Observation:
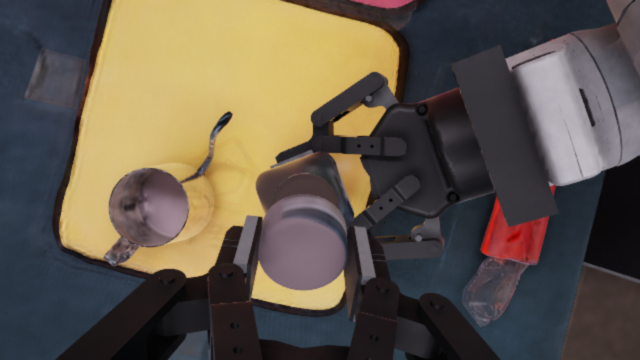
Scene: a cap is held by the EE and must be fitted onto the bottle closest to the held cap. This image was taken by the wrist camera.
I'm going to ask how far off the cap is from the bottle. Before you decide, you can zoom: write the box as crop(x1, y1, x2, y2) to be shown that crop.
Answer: crop(230, 130, 390, 290)
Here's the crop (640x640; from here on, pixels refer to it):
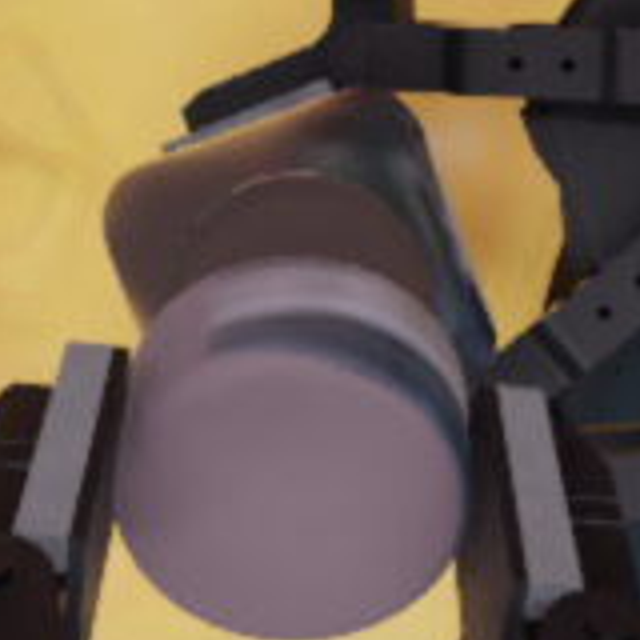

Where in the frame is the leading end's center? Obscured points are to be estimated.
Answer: (296, 403)

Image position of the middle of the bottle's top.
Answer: (300, 319)

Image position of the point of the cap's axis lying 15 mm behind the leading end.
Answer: (292, 478)

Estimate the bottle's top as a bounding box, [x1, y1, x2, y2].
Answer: [177, 196, 424, 441]

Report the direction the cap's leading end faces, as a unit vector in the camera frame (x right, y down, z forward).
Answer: [0.00, -0.45, 0.89]

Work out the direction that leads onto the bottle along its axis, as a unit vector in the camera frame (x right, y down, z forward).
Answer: [-0.02, -0.01, 1.00]

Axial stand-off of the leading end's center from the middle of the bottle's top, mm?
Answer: Can't tell exactly when looking along the axis: probably 18 to 42 mm. A look from the side would settle it.

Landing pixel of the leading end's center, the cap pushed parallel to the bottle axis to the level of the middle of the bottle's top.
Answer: (298, 383)

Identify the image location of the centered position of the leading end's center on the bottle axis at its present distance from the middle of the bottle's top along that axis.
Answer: (298, 332)

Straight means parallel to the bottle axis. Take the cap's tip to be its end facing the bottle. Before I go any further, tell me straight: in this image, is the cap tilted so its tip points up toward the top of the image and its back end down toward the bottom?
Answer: Yes

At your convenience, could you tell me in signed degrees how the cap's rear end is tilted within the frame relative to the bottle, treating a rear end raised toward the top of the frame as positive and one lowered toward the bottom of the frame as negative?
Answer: -26°

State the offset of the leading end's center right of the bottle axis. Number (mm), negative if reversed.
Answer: -0.3

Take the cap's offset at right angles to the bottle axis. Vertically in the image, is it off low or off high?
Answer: Low

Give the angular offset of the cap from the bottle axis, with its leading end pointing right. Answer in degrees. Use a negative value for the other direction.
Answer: 1
